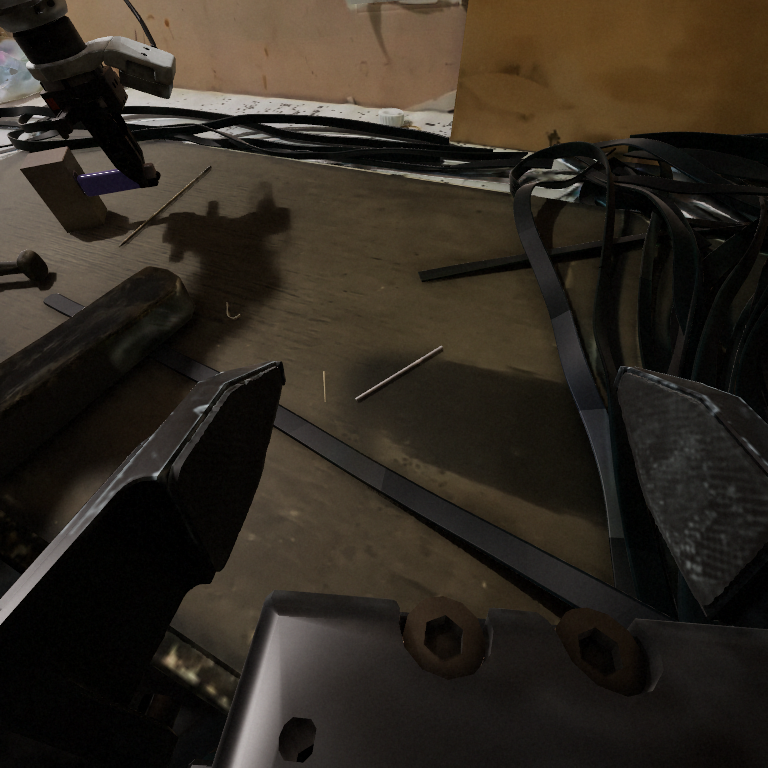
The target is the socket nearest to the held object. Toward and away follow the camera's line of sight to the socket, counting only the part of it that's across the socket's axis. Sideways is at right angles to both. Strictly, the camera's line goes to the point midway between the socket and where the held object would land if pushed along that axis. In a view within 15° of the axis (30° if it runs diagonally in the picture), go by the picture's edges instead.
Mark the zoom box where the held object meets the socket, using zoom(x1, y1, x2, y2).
zoom(50, 140, 150, 240)
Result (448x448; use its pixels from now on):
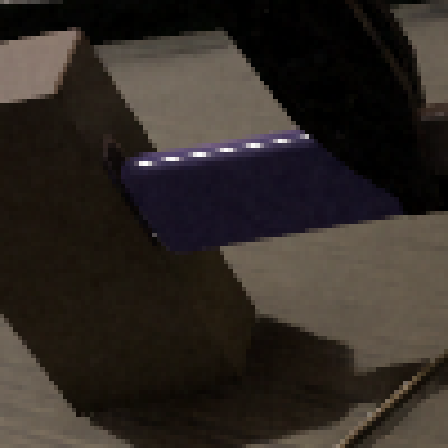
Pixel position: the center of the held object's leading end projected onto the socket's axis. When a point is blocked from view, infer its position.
(145, 192)
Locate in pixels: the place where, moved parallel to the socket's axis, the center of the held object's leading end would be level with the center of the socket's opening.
(137, 209)
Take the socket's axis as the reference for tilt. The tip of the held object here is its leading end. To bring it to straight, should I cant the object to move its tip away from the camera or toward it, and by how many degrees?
Tip toward the camera, 4°
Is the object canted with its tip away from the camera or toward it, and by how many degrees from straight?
Tip away from the camera, 4°
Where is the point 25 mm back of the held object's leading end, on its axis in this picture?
(248, 190)
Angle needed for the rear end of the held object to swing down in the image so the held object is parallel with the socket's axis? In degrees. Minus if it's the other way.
-1
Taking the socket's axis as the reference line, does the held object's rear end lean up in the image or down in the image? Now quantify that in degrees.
1° down
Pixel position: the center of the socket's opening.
(138, 193)
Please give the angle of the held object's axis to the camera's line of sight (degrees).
68
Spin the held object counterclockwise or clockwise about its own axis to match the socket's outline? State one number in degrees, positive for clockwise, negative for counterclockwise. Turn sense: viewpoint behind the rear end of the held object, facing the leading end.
-3
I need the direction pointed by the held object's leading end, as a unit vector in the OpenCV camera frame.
[-0.97, 0.23, -0.10]
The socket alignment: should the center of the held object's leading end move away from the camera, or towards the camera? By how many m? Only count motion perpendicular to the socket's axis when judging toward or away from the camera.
Can't tell exactly from this view: somewhere between 0.002 m away and 0.015 m away. A closer look or another angle would help.
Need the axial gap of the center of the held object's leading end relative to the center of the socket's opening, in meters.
0.002
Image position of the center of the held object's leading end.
(143, 208)
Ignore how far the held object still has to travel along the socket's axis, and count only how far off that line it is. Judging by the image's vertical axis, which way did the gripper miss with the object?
Down
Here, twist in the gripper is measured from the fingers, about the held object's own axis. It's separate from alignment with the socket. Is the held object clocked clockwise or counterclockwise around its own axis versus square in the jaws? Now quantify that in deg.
3° clockwise
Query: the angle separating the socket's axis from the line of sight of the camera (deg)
71
